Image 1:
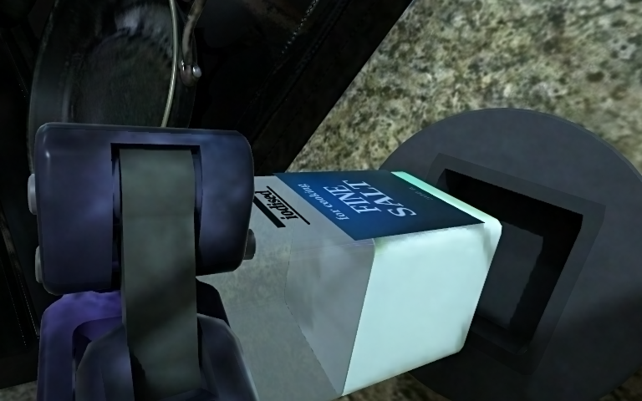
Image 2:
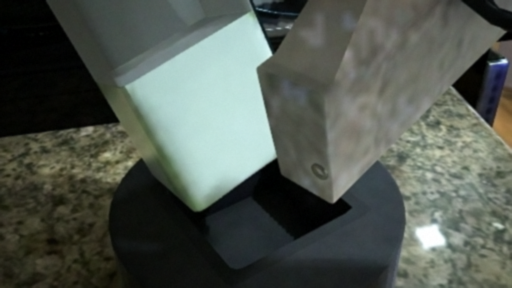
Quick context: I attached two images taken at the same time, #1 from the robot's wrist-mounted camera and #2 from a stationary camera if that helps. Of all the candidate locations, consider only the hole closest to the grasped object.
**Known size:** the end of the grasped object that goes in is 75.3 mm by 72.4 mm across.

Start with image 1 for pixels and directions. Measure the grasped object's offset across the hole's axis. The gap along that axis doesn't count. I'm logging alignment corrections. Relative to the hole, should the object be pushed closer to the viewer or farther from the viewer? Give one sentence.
It should be pushed closer to the viewer.
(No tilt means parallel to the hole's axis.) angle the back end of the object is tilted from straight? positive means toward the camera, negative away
-24°
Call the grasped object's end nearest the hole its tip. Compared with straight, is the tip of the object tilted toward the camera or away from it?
The tip is tilted 24° toward the camera.
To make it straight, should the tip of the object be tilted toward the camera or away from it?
The tip should be tilted 24° away from the camera.
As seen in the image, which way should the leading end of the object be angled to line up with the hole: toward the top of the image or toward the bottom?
bottom
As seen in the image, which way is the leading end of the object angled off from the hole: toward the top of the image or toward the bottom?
top
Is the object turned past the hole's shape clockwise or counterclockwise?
clockwise
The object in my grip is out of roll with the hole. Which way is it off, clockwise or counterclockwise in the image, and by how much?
Clockwise, by 2°.
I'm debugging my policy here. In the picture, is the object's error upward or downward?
Upward
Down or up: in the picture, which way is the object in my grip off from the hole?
up
